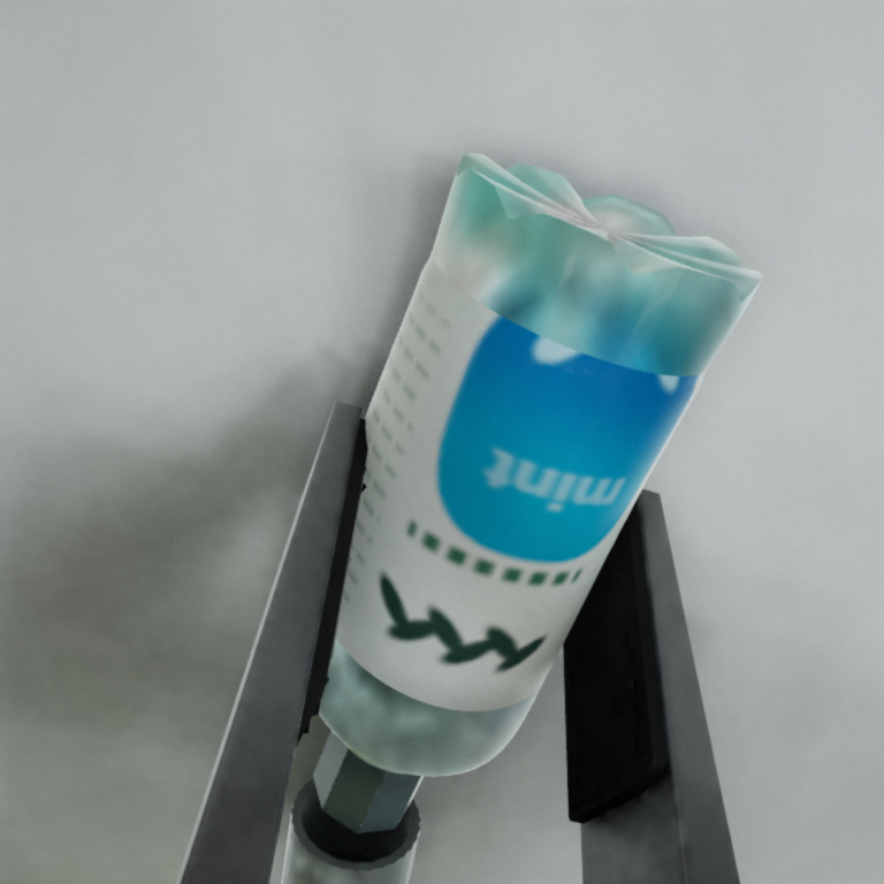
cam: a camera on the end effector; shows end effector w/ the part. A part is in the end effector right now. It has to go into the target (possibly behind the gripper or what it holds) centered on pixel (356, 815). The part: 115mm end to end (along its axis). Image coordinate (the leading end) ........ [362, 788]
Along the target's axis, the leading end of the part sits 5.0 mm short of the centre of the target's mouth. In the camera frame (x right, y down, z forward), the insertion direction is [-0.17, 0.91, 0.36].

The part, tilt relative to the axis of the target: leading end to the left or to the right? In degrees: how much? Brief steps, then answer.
Leading end at [362, 788]
50 mm back along its center line: [448, 589]
If it were straight, that would be at [403, 562]
The difference has a component of 48.3 px to the right
At about 6.0 px/mm, that's 48.3 / 6.0 = 8.0 mm
Its tail end leans asin(8.0 / 50) = 9° that way, so its leading end points to the left
Answer: Left, 9 degrees

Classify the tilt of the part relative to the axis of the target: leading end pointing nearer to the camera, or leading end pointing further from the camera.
Further

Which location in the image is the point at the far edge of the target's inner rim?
[364, 774]

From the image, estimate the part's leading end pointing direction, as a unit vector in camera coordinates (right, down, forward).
[-0.33, 0.84, 0.44]

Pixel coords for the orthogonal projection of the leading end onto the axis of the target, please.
[360, 795]

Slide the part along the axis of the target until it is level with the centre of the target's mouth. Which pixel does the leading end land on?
[359, 807]
